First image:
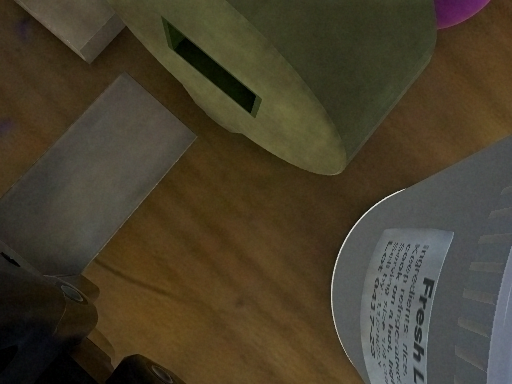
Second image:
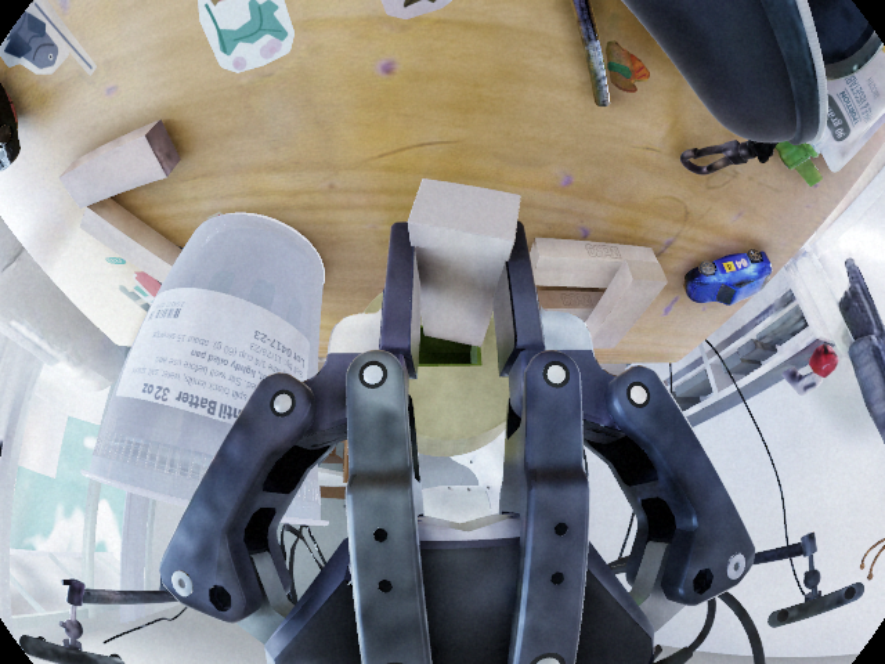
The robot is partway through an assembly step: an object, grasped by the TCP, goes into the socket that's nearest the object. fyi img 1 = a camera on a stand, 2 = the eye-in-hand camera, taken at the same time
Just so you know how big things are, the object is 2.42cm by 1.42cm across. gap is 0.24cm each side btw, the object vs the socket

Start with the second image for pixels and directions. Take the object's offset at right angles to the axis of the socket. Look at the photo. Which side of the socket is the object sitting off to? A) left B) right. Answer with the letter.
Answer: B

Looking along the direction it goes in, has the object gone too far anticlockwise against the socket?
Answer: No

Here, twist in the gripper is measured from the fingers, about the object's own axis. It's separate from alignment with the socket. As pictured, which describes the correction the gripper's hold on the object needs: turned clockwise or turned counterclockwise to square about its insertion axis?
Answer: It needs to be turned counterclockwise.

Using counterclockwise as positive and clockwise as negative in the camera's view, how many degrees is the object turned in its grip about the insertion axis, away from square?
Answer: -13°

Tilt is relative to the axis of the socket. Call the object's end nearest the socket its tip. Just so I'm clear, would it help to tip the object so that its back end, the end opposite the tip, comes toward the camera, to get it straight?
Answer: No

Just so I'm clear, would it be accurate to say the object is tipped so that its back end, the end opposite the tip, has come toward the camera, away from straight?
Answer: Yes

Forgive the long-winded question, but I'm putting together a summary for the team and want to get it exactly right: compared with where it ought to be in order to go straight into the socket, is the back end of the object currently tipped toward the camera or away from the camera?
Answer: Toward
